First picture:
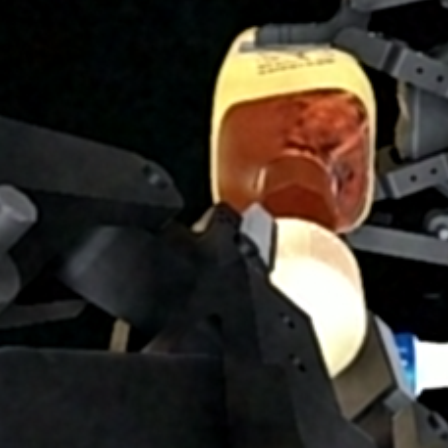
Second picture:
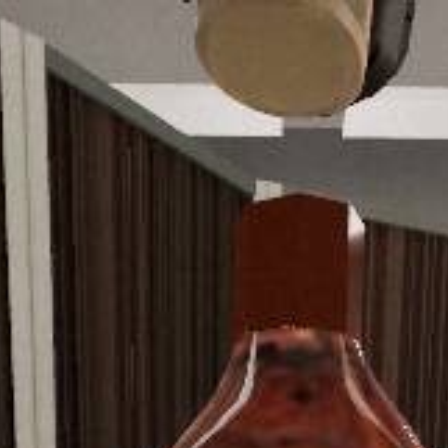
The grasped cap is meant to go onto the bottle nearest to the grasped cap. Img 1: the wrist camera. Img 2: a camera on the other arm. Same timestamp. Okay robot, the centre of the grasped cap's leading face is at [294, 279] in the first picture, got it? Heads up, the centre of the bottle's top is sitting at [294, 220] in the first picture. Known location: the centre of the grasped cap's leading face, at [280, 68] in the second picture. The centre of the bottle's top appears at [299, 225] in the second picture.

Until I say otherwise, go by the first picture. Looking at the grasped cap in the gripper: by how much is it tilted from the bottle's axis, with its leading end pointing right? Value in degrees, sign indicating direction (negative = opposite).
1
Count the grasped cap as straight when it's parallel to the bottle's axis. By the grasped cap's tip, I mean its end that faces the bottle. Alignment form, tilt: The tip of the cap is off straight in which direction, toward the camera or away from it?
The tip is off straight by 7° away from the camera.
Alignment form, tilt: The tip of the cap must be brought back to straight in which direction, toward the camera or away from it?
The tip must be brought back 7° toward the camera.
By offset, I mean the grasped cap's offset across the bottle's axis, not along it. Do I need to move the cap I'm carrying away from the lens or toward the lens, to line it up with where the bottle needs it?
I need to move it toward the lens.
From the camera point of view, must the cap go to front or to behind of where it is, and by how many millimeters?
To front, 4 mm
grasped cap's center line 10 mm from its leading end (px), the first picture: [293, 295]
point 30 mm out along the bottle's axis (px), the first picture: [295, 270]
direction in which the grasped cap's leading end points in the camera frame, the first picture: [0.02, -0.21, 0.98]
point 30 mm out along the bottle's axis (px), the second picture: [302, 47]
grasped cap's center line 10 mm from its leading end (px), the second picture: [287, 8]
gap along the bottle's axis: 27 mm
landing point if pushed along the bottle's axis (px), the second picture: [277, 226]
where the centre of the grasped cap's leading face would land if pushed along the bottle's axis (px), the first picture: [293, 233]
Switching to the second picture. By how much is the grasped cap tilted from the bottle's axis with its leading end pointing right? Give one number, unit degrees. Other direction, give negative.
-7
